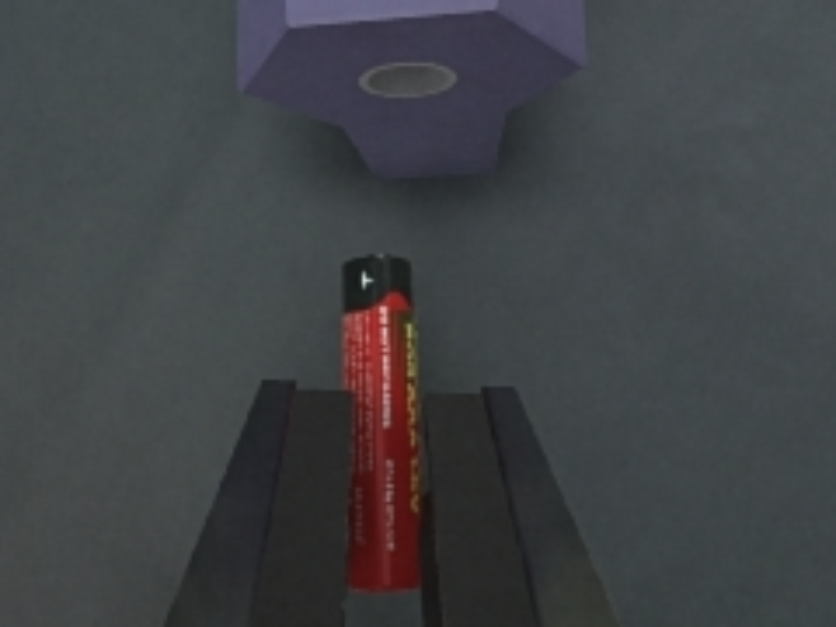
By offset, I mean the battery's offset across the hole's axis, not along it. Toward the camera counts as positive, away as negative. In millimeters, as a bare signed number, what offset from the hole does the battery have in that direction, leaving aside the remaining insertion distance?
-6
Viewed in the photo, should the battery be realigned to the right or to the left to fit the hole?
Right
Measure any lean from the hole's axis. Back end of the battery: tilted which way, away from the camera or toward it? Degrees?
Toward the camera, 5°
